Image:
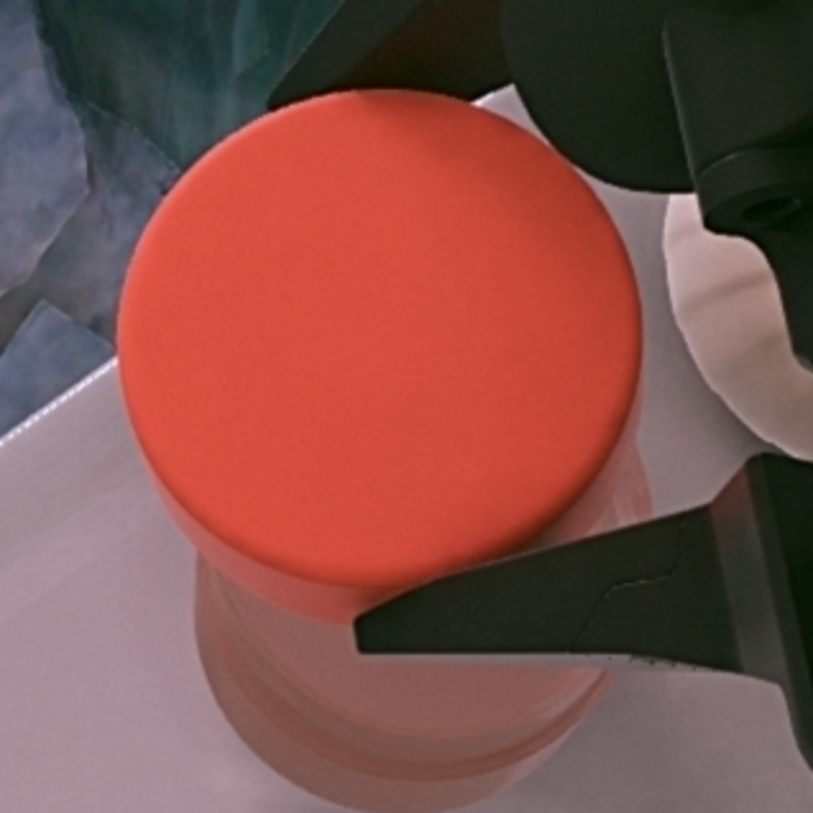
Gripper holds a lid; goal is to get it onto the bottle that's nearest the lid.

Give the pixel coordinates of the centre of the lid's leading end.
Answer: (386, 380)
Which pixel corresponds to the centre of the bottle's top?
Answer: (435, 520)
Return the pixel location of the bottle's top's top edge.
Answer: (431, 308)
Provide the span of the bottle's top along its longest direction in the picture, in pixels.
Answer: 442
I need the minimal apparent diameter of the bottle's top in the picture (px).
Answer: 421
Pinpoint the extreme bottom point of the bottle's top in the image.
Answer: (439, 740)
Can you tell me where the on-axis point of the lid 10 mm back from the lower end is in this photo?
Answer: (381, 351)
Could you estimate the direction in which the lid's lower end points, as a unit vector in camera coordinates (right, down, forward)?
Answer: [0.10, 0.31, 0.94]
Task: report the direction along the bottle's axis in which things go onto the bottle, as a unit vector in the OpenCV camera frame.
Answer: [-0.02, 0.27, 0.96]
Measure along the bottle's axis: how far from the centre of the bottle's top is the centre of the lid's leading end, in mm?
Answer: Hard to tell from nearly end-on: about 0 to 13 mm. A look from the side would settle it.
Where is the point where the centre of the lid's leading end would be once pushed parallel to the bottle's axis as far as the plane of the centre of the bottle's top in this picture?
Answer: (382, 395)
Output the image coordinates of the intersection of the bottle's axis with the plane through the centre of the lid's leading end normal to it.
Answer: (440, 507)
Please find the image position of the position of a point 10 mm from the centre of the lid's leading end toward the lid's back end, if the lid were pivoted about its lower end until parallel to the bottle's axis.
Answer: (392, 356)
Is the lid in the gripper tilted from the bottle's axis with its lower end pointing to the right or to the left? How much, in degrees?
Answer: 7° right
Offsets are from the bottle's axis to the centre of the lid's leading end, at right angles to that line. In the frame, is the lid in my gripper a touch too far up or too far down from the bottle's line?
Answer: up
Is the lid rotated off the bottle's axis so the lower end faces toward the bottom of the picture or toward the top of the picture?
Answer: down
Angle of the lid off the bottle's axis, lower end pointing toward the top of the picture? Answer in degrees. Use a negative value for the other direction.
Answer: -3
